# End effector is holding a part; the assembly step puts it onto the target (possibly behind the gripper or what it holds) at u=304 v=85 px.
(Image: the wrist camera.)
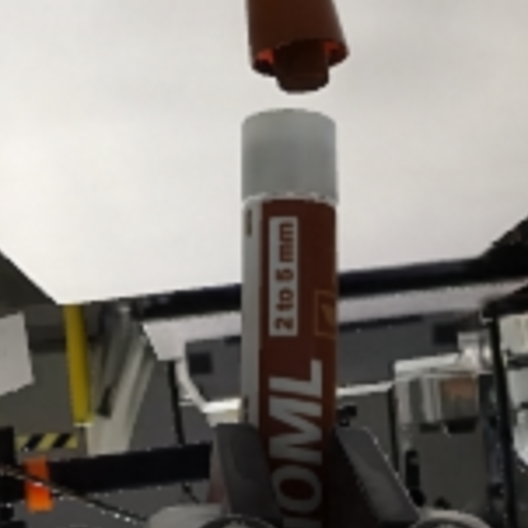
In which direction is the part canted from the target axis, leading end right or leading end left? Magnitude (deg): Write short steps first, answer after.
Leading end at [288, 124]
50 mm back along its center line: [288, 393]
If it were straight, that would be at [326, 392]
The difference has a component of 37.9 px left
At about 5.59 px/mm, that's 37.9 / 5.59 = 6.8 mm
Its back end leans asin(6.8 / 50) = 8° that way, so its leading end points right
Answer: 8 degrees right
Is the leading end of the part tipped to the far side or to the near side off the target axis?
far side
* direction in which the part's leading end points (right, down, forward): [0.04, -0.99, 0.13]
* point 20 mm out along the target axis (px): [321, 187]
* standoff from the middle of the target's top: 7.0 mm
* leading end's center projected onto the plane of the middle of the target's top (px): [282, 90]
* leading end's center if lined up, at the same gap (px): [310, 120]
